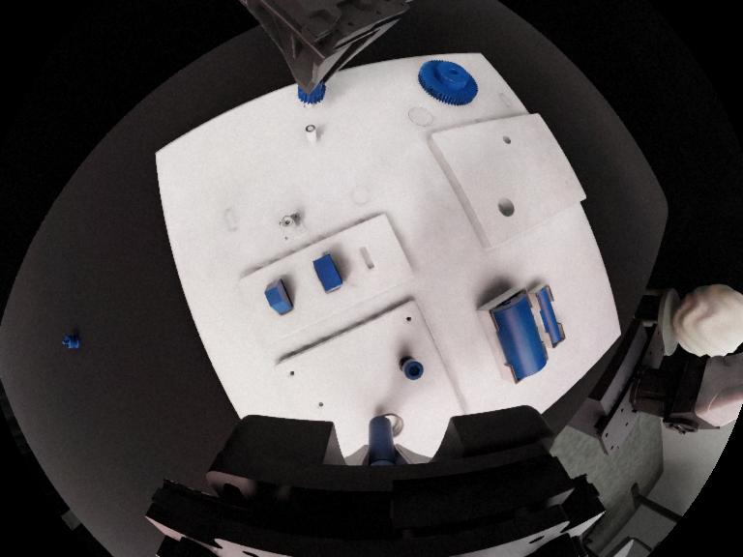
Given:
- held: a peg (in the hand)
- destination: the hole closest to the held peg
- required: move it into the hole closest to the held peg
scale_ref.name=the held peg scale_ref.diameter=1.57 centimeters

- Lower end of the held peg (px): (380, 425)
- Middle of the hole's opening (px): (389, 426)
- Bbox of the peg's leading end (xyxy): [368, 415, 391, 434]
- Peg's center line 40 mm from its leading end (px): (381, 460)
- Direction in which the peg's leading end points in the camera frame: [0.01, -0.01, 1.00]
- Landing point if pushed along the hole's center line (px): (378, 419)
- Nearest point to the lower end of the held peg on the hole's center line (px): (391, 432)
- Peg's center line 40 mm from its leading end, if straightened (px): (390, 454)

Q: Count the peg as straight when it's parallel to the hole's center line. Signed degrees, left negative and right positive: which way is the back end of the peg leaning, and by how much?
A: -8°

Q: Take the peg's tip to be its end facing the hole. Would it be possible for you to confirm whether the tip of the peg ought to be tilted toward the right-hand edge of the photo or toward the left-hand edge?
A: It ought to be tilted toward the left-hand edge.

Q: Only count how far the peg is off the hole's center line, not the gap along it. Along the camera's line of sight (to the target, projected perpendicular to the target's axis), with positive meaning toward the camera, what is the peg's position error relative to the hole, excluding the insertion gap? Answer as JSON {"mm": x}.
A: {"mm": 8.9}

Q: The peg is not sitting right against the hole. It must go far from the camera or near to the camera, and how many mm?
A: Far from the camera, by 8.9 mm.

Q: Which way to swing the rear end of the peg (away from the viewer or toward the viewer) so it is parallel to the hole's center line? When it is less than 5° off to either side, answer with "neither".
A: neither

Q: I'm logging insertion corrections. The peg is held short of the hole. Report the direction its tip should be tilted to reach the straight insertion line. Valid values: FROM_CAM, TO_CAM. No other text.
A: FROM_CAM

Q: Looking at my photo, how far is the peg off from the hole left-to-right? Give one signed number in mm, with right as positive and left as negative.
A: -5.7 mm

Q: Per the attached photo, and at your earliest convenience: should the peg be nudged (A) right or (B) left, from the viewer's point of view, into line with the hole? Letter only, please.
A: A
